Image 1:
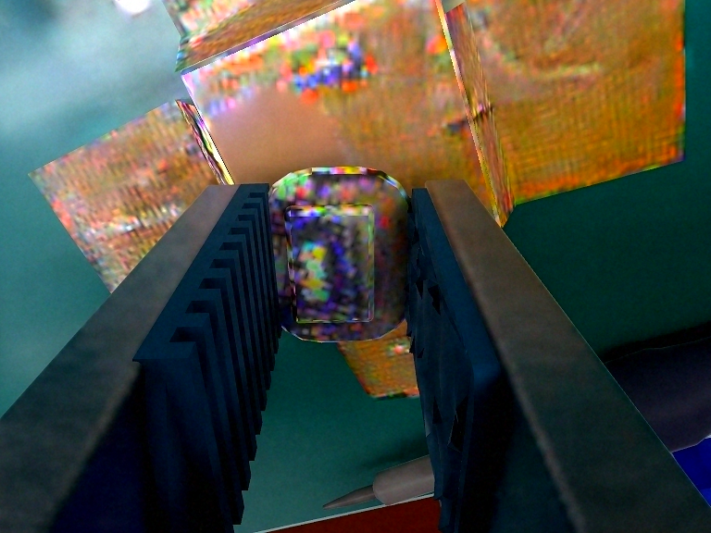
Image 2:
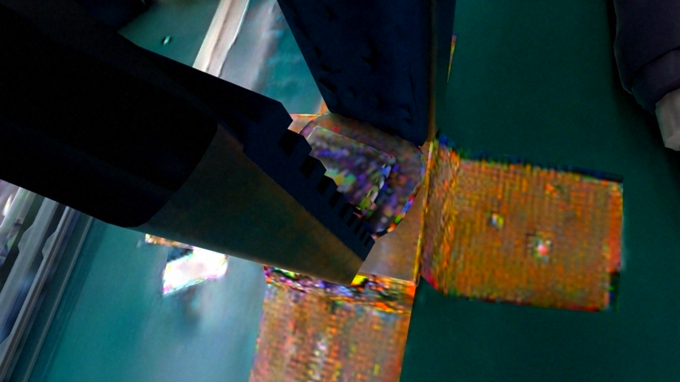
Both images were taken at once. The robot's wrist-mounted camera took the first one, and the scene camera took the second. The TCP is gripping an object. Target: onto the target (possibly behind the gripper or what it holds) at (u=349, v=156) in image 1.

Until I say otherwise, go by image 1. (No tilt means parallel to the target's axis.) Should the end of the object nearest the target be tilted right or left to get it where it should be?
right
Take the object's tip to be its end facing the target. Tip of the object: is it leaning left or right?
Left.
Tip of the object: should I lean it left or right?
Right.
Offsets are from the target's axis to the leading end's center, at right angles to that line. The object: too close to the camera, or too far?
Too far
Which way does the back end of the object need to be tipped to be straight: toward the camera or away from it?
The back end needs to be tipped away from the camera.
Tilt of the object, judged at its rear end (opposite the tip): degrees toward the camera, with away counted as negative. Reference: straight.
2°
